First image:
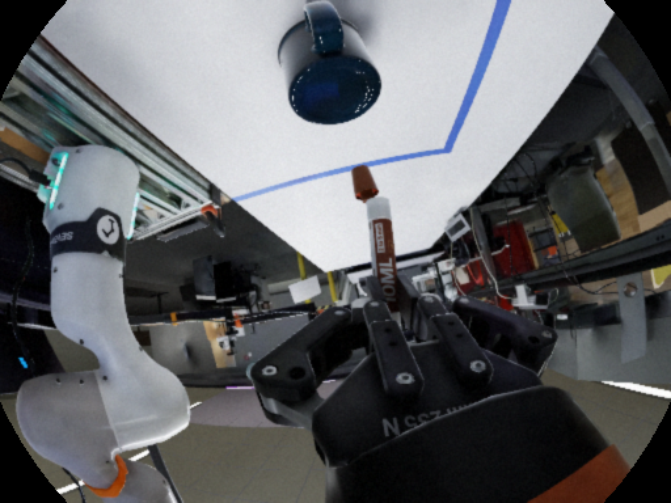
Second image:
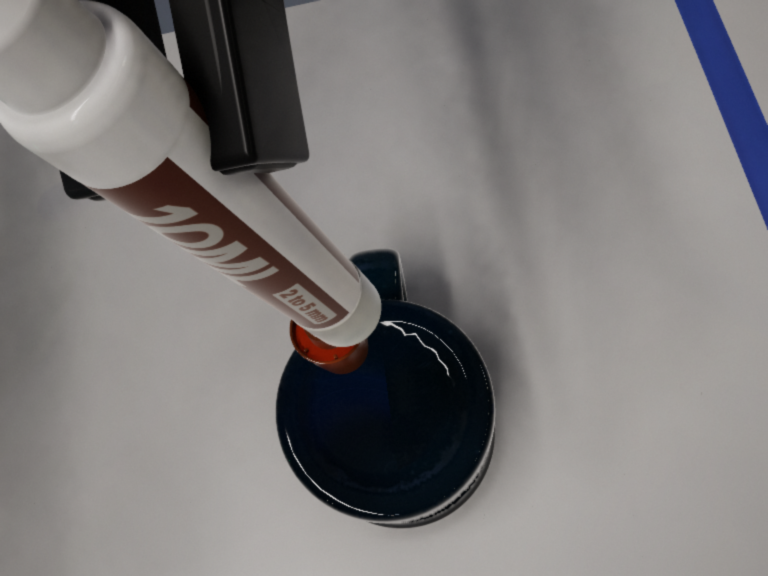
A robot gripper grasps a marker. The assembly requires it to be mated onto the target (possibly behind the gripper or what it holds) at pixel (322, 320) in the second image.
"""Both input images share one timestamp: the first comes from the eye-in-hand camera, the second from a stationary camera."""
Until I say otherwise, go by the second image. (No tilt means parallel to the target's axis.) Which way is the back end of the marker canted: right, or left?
It's canted left.
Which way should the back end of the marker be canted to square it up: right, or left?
It should be canted right.
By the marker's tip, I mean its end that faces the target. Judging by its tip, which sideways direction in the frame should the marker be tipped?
Left
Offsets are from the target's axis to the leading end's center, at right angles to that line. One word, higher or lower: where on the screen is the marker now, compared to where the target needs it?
higher
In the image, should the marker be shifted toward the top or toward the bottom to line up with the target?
Toward the bottom
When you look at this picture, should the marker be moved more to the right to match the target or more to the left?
left
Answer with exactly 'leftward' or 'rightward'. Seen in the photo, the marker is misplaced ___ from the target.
rightward
